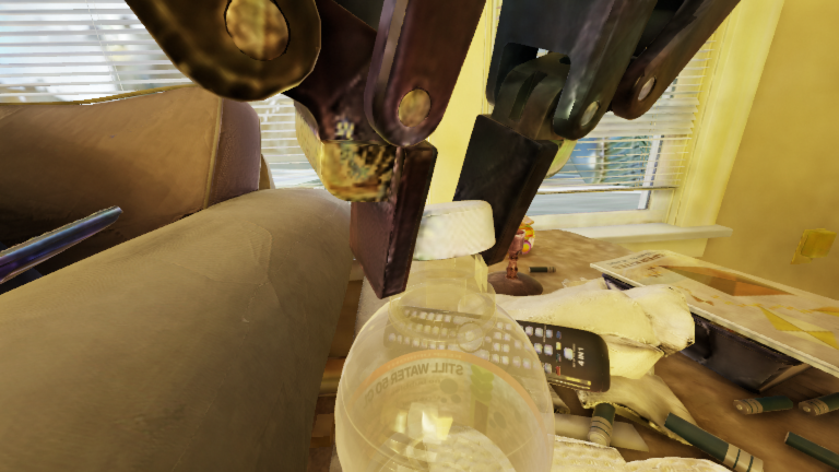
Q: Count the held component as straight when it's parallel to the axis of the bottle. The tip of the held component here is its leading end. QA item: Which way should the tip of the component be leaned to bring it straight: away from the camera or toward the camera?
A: The tip should be leaned 9° away from the camera.
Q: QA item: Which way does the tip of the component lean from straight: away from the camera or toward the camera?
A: The tip leans 9° toward the camera.
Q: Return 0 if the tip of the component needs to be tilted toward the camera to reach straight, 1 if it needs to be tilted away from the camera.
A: 1
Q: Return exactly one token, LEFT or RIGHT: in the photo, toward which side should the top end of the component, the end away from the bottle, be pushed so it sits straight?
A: RIGHT
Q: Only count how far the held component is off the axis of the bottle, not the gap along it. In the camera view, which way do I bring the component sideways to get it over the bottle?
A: To the right
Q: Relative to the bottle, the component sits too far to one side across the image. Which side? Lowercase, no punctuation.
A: left
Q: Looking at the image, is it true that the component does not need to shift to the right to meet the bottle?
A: No
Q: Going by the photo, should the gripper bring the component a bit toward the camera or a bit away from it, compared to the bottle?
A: A bit toward the camera, 1.5 mm.
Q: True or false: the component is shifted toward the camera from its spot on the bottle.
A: False
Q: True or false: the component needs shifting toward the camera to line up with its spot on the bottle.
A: True
